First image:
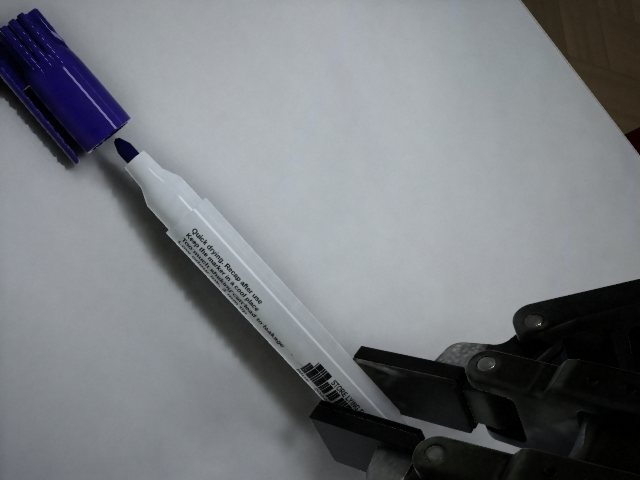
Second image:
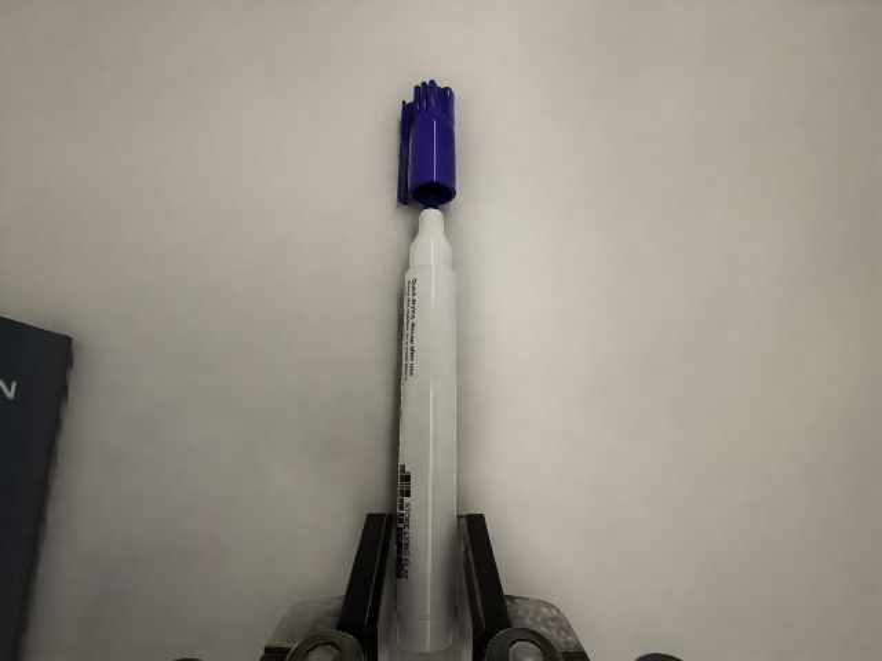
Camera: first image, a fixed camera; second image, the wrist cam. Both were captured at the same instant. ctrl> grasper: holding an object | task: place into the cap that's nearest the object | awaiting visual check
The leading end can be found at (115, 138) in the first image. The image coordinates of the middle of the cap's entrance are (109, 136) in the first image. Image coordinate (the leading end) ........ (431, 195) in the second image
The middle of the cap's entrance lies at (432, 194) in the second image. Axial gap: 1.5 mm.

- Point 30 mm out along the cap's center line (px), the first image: (180, 218)
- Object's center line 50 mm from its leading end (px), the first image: (237, 270)
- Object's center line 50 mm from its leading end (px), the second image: (429, 344)
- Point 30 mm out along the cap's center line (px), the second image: (431, 281)
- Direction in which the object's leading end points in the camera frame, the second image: [0.01, -0.95, 0.32]
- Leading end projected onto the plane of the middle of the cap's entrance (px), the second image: (431, 191)
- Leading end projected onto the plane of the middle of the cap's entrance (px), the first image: (111, 134)

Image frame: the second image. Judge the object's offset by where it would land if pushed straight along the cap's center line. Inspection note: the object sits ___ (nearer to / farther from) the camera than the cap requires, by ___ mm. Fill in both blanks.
Nearer to, 2.0 mm

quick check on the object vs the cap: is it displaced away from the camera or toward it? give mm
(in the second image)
toward the camera, 2.0 mm

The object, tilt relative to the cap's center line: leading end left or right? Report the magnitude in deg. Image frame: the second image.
0°

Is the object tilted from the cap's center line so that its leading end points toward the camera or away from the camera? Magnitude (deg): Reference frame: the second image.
Away, 5°

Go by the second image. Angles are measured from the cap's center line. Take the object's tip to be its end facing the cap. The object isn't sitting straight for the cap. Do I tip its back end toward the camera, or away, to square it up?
Away

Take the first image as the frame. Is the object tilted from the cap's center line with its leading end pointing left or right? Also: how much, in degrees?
Left, 2°

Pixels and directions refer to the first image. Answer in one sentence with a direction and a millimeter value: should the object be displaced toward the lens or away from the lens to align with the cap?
It should be displaced 1.8 mm away from the lens.

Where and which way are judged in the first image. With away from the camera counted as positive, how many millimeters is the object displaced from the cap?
-1.8 mm
